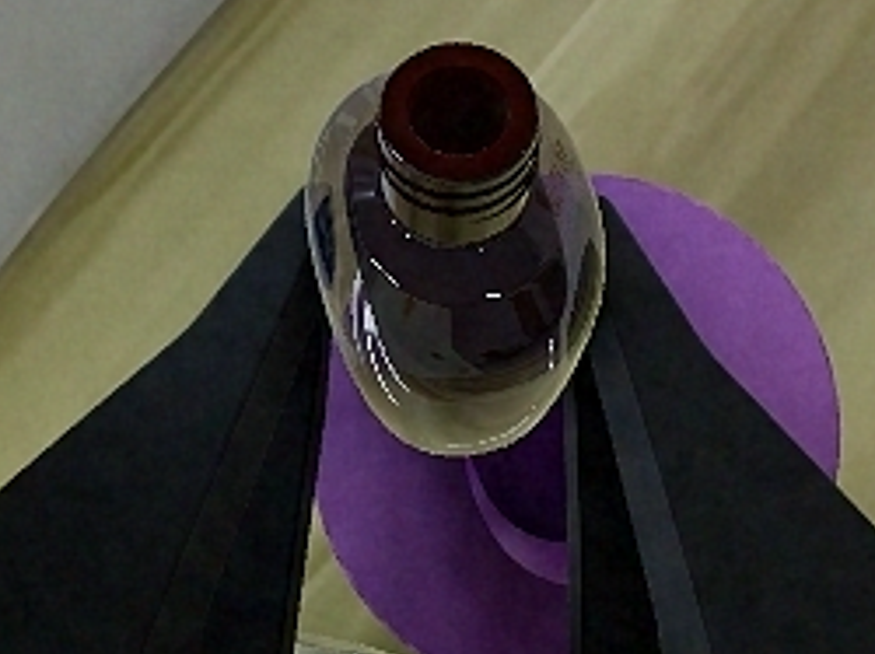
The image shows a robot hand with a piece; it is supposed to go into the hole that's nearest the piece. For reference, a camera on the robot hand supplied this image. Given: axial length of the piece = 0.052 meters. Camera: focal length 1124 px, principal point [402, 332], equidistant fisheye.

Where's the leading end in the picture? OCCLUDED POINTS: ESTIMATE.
[449, 326]

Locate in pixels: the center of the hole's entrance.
[581, 445]

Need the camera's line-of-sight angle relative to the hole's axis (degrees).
8

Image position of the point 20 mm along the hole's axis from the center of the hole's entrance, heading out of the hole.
[599, 462]

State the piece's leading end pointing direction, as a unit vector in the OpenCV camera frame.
[0.03, 0.31, 0.95]

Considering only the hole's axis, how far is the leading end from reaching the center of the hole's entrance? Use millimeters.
Hard to tell when looking along the axis: about 3 to 18 mm. A look from the side would help.

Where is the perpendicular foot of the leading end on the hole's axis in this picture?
[587, 450]

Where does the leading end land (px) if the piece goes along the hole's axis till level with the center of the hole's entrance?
[451, 327]

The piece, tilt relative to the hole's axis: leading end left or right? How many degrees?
2 degrees left

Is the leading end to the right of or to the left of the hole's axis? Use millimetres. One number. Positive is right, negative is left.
-16

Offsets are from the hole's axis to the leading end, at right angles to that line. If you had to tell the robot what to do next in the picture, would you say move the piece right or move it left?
I'd say move it right.

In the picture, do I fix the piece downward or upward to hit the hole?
Fix it downward in the picture.

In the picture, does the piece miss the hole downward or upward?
It misses upward in the picture.

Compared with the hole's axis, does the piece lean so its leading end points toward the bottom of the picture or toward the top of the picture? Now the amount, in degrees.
18 degrees down

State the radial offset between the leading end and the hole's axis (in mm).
22
